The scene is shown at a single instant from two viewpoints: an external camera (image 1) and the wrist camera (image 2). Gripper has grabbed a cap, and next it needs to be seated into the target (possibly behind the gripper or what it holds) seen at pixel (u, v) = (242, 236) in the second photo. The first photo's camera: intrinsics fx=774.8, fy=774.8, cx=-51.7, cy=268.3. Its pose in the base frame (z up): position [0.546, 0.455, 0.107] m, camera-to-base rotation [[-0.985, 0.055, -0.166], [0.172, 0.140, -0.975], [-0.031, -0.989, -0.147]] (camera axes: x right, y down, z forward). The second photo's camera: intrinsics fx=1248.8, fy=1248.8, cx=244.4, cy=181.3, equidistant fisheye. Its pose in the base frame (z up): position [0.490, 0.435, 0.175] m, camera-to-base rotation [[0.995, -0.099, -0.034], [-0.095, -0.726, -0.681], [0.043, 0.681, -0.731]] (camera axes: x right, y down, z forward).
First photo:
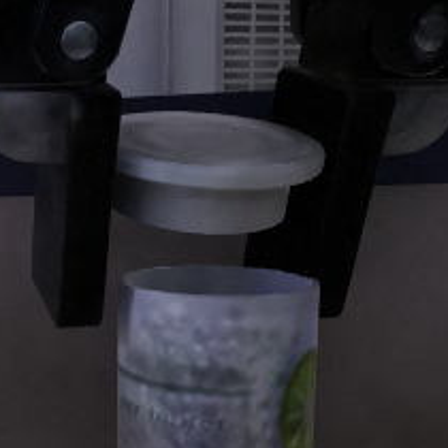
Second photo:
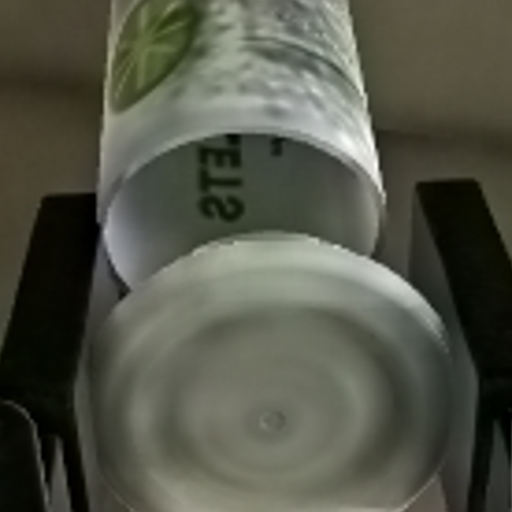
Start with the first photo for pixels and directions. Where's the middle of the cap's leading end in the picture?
(192, 202)
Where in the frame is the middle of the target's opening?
(214, 279)
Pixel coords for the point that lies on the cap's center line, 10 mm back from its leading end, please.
(201, 141)
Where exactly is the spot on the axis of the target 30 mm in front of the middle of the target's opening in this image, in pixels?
(218, 83)
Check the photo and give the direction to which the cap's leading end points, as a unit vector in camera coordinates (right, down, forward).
[-0.01, 0.91, 0.41]
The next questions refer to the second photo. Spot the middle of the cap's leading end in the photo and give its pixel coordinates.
(267, 353)
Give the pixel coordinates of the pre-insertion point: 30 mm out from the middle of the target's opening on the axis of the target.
(256, 485)
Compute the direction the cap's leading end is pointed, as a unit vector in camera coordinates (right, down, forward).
[-0.03, -0.46, 0.89]
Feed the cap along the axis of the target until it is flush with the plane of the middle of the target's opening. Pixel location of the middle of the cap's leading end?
(260, 265)
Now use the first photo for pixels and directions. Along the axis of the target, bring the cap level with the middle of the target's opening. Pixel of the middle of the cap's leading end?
(191, 275)
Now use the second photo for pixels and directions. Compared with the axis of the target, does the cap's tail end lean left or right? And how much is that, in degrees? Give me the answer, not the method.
0 degrees
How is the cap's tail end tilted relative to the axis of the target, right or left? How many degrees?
0 degrees
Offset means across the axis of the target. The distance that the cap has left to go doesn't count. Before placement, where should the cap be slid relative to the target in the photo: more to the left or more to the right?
It should be slid more to the left.
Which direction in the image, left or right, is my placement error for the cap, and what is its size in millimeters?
Right, 2 mm
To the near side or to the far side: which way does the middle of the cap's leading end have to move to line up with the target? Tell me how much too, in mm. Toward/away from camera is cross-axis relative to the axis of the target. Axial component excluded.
near side, 4 mm
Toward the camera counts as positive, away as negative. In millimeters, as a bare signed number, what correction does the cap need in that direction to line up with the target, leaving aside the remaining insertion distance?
4
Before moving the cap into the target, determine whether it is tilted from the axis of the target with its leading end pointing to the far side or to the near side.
far side
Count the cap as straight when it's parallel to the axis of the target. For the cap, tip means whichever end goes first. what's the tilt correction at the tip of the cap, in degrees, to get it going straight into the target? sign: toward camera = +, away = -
+16°
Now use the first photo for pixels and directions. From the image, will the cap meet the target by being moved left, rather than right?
No
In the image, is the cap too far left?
Yes
